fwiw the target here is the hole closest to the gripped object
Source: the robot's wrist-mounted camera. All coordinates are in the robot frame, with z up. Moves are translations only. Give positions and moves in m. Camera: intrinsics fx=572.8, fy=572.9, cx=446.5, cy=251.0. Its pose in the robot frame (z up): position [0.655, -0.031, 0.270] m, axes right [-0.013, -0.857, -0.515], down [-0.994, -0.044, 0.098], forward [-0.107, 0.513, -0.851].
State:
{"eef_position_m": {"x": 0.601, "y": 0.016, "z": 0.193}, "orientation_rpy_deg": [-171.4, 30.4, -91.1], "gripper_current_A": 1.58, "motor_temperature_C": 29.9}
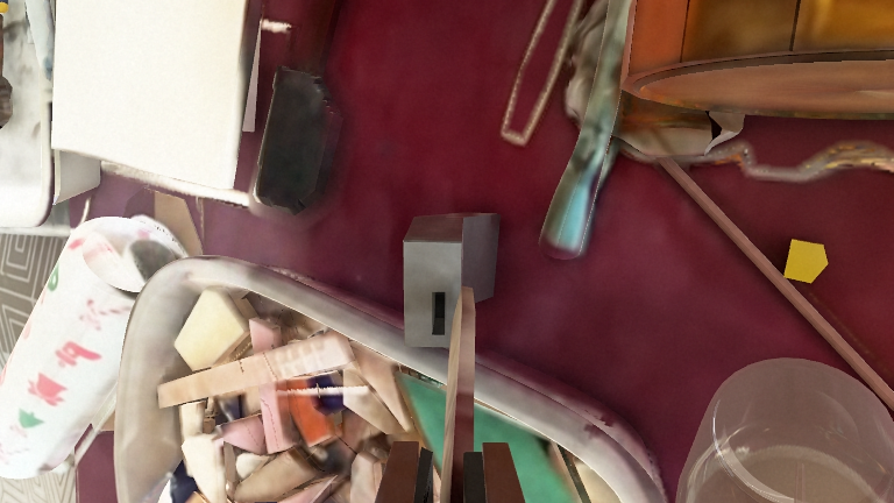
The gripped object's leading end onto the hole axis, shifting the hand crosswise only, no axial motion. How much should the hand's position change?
{"x": -0.006, "y": 0.008, "z": 0.003}
